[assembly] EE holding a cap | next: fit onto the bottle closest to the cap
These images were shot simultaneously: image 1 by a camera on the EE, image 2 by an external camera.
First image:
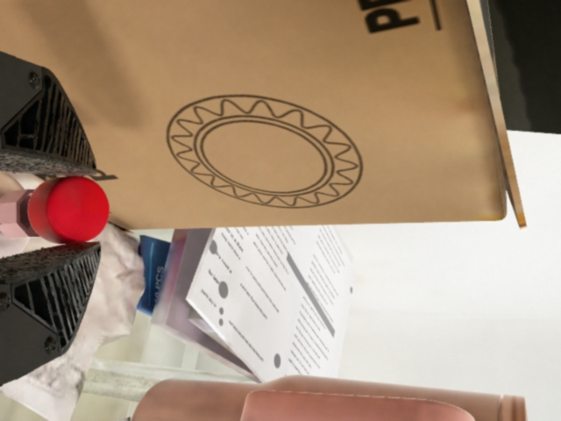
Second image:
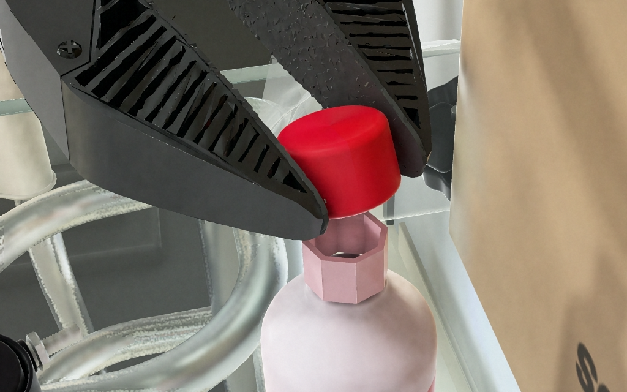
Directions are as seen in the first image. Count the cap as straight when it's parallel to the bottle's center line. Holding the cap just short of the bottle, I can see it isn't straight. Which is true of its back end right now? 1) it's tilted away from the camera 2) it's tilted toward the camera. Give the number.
2
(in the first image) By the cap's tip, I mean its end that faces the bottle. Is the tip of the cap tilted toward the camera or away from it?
away
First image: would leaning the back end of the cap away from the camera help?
yes
